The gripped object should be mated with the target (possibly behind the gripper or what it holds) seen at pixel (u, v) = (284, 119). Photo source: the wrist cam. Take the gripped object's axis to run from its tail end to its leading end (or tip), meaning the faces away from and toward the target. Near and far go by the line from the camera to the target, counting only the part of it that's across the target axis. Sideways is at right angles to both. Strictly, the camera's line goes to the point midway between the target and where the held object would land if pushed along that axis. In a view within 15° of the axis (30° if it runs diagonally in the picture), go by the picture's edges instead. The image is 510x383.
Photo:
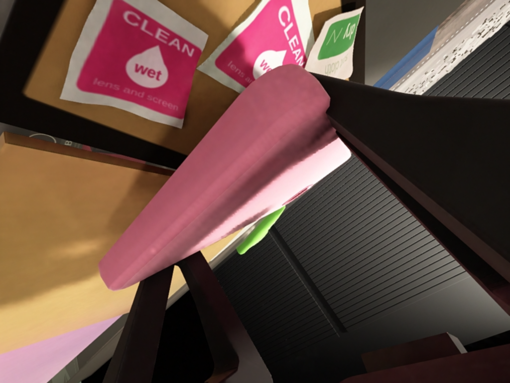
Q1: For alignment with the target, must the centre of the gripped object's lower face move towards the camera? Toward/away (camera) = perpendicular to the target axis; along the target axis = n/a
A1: Yes
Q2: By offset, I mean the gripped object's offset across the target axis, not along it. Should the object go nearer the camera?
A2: Yes
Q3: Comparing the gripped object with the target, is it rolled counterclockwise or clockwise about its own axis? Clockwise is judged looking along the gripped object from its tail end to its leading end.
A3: Counterclockwise
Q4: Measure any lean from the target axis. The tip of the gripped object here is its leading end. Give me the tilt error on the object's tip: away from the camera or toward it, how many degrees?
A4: Toward the camera, 10°
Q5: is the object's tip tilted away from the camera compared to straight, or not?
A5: no
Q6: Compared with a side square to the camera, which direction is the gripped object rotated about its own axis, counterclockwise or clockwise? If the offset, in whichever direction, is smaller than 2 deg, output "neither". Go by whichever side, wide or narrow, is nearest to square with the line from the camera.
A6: Counterclockwise
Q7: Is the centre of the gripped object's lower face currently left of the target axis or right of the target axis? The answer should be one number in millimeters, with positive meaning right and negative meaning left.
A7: -26.1
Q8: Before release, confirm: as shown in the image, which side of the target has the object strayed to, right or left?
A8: Left
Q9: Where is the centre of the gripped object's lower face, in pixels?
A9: (273, 180)
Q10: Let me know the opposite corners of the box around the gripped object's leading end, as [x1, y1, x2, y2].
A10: [101, 65, 343, 259]
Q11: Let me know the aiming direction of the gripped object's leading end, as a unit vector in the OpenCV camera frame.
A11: [-0.56, -0.81, 0.20]
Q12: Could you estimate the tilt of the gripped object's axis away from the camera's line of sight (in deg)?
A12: 79
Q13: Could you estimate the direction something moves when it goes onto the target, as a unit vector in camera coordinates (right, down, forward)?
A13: [-0.53, -0.76, 0.38]
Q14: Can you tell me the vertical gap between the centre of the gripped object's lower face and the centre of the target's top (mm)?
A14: 19.8
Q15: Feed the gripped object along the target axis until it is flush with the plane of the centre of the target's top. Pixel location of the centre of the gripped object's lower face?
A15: (255, 157)
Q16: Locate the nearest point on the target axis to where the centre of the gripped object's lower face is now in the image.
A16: (307, 143)
